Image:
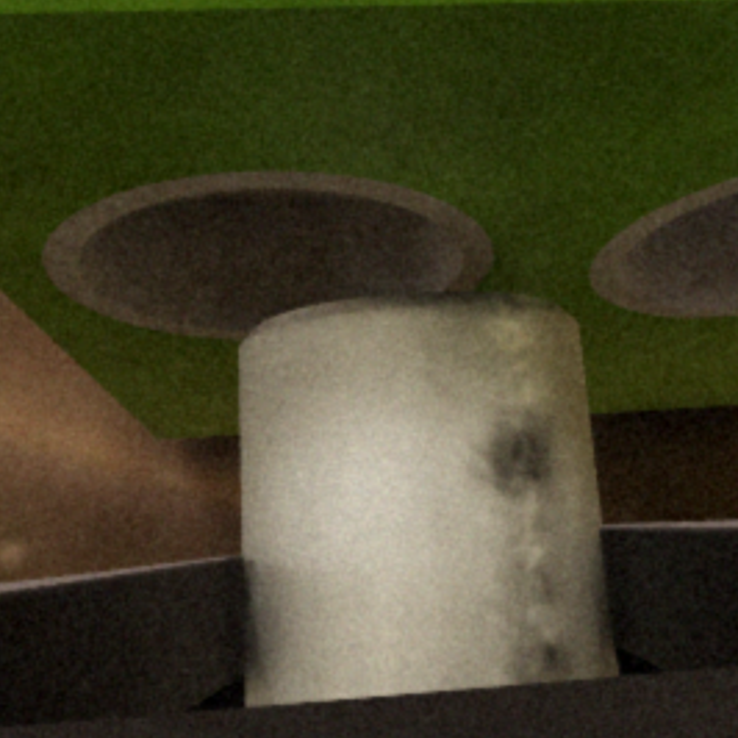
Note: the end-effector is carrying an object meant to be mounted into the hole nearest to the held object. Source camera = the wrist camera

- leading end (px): [408, 326]
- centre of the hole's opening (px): [277, 273]
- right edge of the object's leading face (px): [571, 317]
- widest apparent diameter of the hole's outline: 383 px
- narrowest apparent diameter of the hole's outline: 143 px
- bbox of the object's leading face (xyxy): [239, 287, 574, 354]
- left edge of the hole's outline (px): [85, 281]
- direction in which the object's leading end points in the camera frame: [-0.07, -0.96, 0.26]
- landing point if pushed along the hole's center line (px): [407, 297]
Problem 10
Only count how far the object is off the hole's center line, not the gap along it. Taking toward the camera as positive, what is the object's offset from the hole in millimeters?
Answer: -8 mm
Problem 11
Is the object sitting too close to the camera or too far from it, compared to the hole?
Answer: Too far
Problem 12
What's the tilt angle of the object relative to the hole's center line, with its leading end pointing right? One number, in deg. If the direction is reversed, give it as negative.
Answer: -1
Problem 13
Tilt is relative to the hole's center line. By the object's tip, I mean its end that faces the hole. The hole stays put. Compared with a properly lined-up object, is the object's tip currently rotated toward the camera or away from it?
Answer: The tip is rotated 8° toward the camera.
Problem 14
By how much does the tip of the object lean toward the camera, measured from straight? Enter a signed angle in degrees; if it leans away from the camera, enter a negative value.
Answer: 8°
